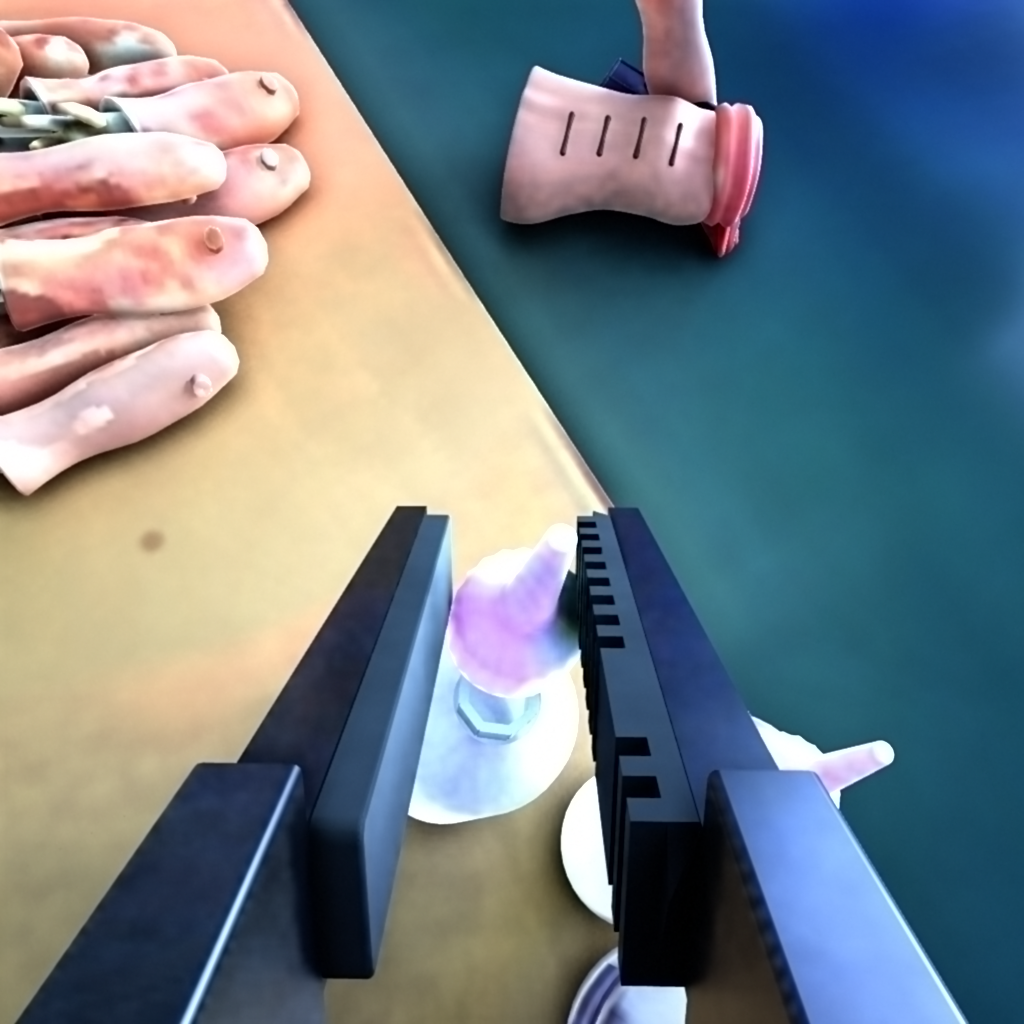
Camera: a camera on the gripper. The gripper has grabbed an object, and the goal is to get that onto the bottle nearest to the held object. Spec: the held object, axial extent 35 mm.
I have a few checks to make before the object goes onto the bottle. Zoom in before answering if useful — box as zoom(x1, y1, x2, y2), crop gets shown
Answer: zoom(330, 480, 670, 820)
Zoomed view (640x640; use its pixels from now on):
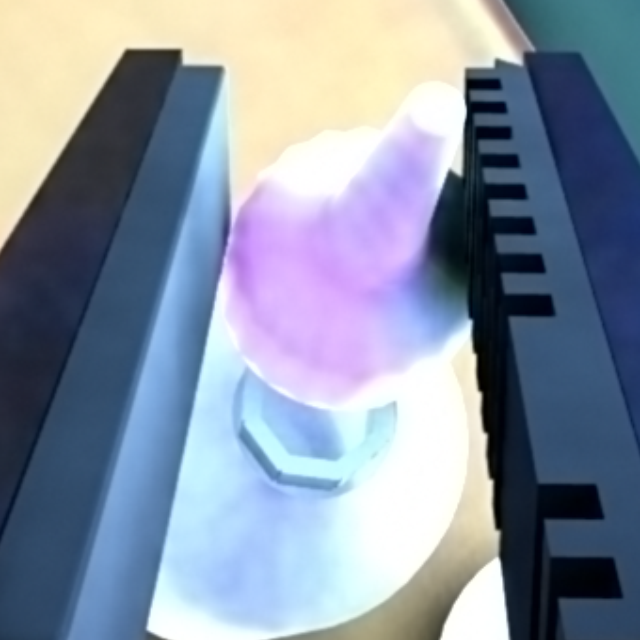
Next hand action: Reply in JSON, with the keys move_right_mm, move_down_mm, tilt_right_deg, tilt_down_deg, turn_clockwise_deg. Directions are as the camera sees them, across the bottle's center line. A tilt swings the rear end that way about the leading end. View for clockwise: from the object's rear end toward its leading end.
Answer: {"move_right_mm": 0.6, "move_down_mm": 3.0, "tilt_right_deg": -1, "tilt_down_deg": -1, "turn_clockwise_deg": 0}
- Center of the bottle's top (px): (318, 400)
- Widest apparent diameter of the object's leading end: 243 px
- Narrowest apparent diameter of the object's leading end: 236 px
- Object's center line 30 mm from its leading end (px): (410, 139)
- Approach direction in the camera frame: [-0.10, 0.40, 0.91]
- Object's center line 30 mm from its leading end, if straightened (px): (402, 132)
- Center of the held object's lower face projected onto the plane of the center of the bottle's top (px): (312, 363)
